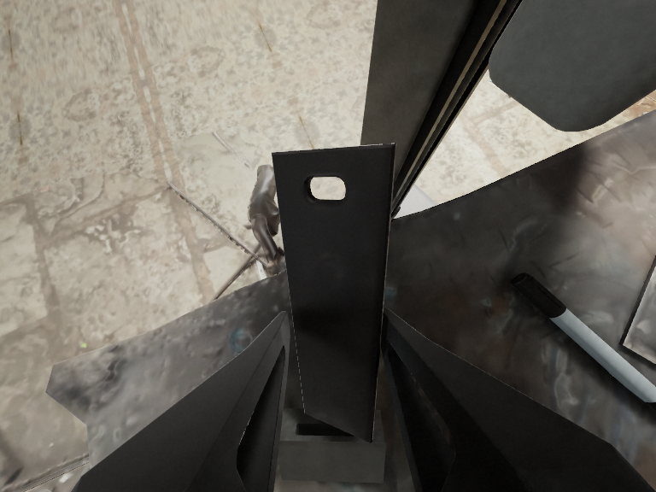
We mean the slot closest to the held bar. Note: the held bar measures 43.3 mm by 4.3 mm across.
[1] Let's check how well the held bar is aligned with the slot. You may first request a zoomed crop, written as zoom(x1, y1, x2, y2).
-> zoom(210, 102, 600, 492)
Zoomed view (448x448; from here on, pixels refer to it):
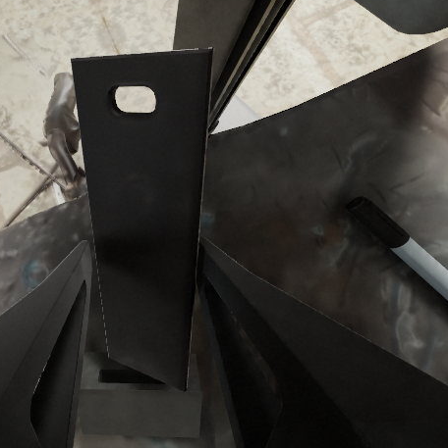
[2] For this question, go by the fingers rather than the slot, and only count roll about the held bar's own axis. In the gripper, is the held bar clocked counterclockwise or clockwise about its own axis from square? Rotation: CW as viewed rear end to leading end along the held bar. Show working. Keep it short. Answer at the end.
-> Across its leading end, its midline runs from (109, 354) to (186, 389)
Square in the fingers, that would run from (104, 372) to (187, 368)
So it's rolled about 25° clockwise
Answer: Clockwise
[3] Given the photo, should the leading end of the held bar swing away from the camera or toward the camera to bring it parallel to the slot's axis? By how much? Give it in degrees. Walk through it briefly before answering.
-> Leading end at (146, 370)
50 mm back along its center line: (144, 307)
If it were straight, that would be at (143, 298)
The difference has a component of 9.1 px toward the camera
At about 1.83 px/mm, that's 9.1 / 1.83 = 5.0 mm
Its rear end leans asin(5.0 / 50) = 6° that way, so its leading end points away from the camera
Answer: Toward, 6°
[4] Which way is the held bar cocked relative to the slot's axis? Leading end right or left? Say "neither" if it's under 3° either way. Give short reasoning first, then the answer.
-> Leading end at (146, 370)
50 mm back along its center line: (144, 307)
If it were straight, that would be at (143, 298)
The difference has a component of 0.5 px right
At about 2.21 px/mm, that's 0.5 / 2.21 = 0.2 mm
Its rear end leans asin(0.2 / 50) = 0° that way
Answer: neither
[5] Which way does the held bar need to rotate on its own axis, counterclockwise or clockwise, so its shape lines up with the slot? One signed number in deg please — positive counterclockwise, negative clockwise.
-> +21
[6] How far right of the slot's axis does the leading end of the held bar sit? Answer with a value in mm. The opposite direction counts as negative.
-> +5.0
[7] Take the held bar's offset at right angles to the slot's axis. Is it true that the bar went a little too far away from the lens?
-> No
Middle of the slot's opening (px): (137, 376)
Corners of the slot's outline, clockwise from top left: (99, 369), (176, 370), (177, 384), (97, 382)
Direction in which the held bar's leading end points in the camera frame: [0.03, 0.90, 0.44]
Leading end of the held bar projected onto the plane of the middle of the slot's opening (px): (147, 398)
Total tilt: 6°
